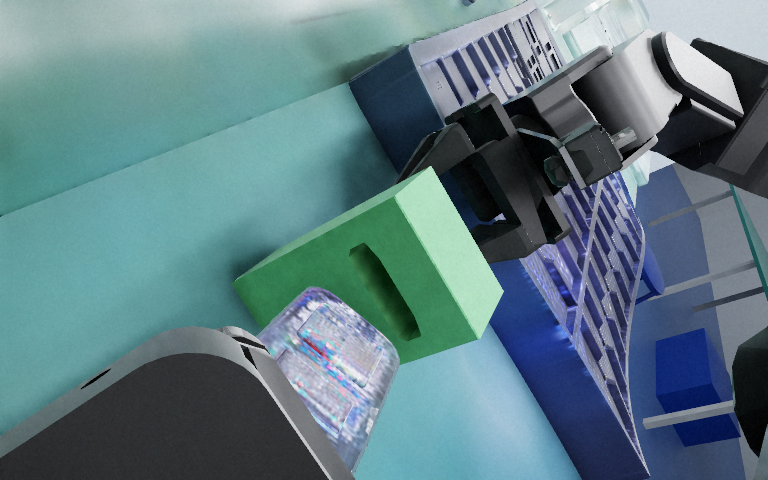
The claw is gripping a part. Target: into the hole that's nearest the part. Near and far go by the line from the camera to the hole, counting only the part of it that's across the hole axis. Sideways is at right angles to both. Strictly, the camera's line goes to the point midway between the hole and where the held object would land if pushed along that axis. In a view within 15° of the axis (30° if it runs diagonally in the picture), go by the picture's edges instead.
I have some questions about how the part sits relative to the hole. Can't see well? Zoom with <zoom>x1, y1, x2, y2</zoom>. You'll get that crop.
<zoom>240, 160, 490, 410</zoom>
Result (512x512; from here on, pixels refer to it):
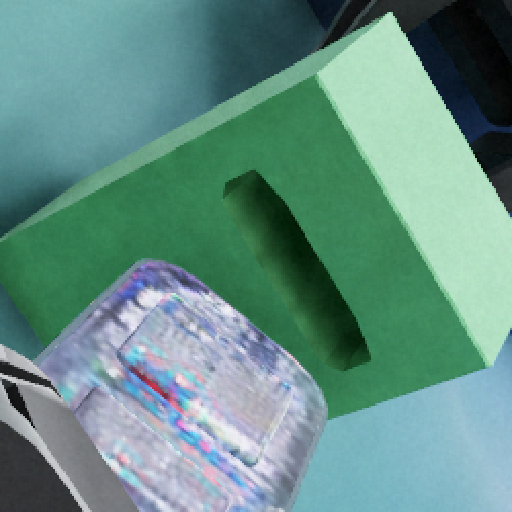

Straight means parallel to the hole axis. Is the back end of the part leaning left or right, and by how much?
Right, 4°
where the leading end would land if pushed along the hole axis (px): [285, 274]

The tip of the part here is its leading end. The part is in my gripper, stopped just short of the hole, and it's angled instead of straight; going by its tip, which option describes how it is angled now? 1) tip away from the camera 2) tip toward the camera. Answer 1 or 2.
1

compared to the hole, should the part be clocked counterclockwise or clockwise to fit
clockwise
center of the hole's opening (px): [296, 273]
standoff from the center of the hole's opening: 24 mm
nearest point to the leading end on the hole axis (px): [246, 331]
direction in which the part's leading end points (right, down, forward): [0.24, -0.30, 0.92]

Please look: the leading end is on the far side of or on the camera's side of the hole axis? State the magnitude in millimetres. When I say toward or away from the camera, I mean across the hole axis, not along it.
far side, 2 mm

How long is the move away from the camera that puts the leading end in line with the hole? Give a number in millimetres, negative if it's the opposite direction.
-2
